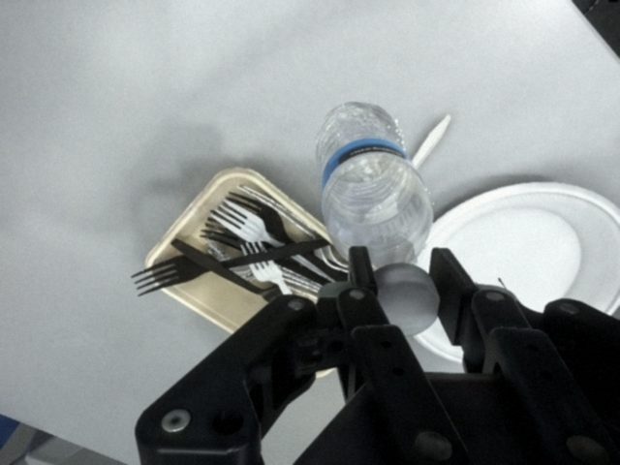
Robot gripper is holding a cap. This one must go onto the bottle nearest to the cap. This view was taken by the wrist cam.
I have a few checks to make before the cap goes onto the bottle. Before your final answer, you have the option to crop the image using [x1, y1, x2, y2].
[320, 230, 460, 370]
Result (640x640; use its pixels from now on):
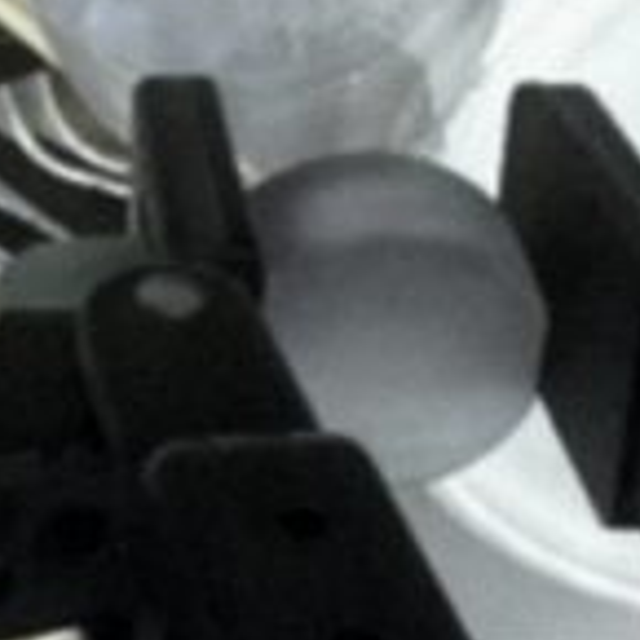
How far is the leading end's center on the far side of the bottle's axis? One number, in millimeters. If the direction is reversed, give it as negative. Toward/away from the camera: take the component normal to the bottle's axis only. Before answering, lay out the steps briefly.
Leading end at (351, 281), bottle at (326, 168)
Gap along the axis ≈ 25.7 mm
Pushed straight on, it lands at (307, 122)
Its miss has a component of 49.7 px closer to the camera
Scale that way ≈ 8.06 px/mm
Offset = 49.7 / 8.06 = 6.2 mm
Final answer: -6.2
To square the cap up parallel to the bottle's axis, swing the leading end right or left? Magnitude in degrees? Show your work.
Leading end at (351, 281)
10 mm back along its center line: (372, 356)
If it were straight, that would be at (372, 355)
The difference has a component of 0.2 px right
At about 12.0 px/mm, that's 0.2 / 12.0 = 0.0 mm
Its rear end leans asin(0.0 / 10) = 0° that way
Final answer: 0°
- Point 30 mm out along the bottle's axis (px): (381, 362)
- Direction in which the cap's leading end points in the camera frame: [0.00, -0.51, 0.86]
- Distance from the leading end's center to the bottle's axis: 6.2 mm
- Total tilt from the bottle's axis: 1°
